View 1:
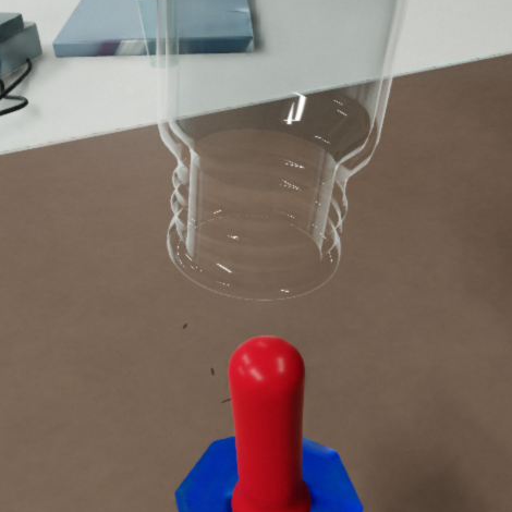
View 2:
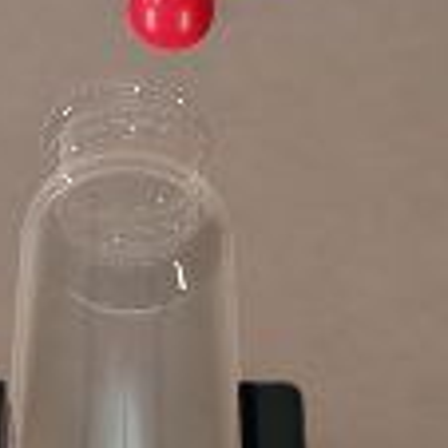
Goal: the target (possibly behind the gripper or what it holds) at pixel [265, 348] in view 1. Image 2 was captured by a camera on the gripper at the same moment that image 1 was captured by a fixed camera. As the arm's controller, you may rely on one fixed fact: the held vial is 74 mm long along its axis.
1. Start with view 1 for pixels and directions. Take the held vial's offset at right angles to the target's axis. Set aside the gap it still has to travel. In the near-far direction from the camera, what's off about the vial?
It's too near the camera.

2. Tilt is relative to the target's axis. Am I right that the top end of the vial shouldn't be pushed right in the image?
Yes

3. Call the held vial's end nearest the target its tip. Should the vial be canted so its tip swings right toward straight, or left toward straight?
Right

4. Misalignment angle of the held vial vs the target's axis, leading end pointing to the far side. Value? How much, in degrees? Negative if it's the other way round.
-2

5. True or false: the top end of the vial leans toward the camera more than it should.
False
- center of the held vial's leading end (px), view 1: (253, 252)
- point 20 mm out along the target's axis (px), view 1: (262, 244)
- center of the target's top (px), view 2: (166, 29)
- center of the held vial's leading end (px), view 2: (128, 141)
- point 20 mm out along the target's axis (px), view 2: (147, 119)
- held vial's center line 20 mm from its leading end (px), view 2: (127, 247)
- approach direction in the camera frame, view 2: [0.13, -0.76, 0.63]
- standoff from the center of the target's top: 21.3 mm
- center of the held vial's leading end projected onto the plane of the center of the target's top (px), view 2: (149, 45)
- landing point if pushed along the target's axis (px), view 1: (258, 364)

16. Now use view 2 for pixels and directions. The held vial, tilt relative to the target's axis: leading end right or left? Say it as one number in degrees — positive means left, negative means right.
8

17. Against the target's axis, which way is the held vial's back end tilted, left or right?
right
